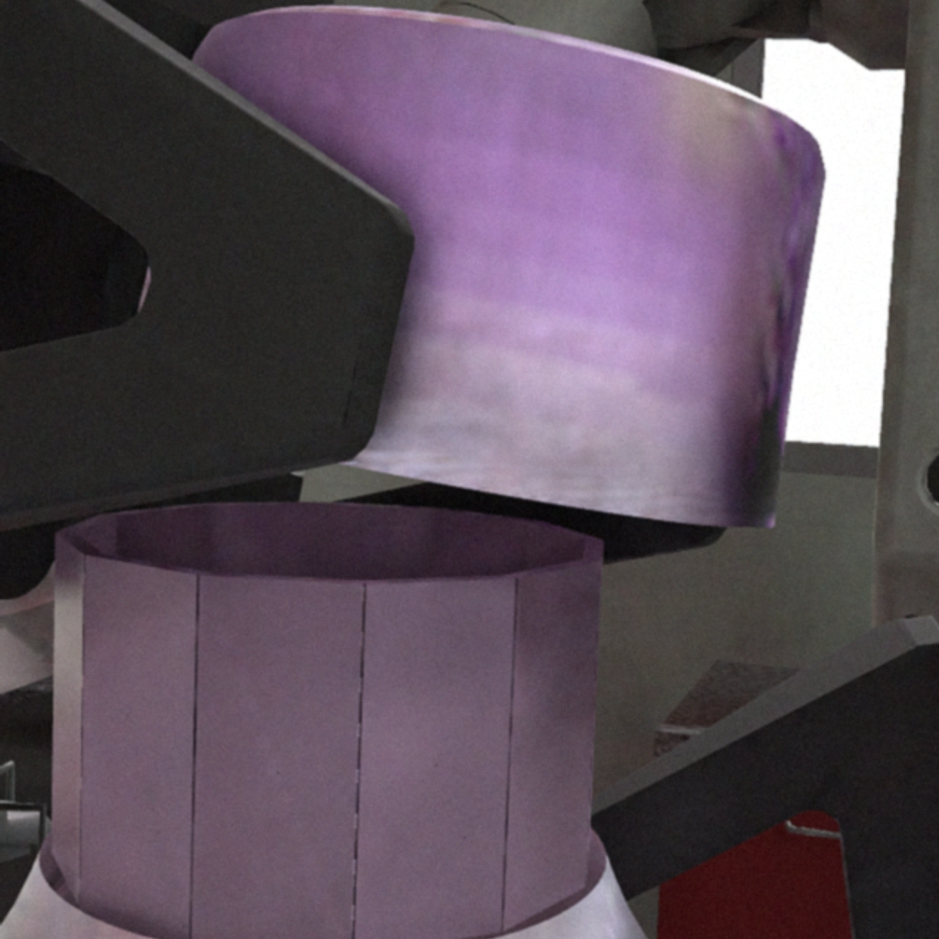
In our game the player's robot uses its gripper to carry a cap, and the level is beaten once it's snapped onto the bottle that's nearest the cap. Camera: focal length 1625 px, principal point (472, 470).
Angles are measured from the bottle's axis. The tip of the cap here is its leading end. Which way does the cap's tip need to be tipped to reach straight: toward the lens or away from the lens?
Away from the lens, by 3°.
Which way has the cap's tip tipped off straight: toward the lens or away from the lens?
Toward the lens, by 3°.
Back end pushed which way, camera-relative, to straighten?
Toward the camera.
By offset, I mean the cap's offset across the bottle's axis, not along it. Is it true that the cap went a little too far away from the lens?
No
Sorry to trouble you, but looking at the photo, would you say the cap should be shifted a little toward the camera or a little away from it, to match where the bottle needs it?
away
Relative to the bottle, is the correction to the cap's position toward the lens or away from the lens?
Away from the lens
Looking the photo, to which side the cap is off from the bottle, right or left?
Right
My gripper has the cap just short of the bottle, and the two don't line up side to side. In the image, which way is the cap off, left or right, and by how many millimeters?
Right, 8.1 mm
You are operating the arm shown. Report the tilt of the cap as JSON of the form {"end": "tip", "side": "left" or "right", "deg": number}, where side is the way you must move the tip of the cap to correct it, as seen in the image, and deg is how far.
{"end": "tip", "side": "right", "deg": 8}
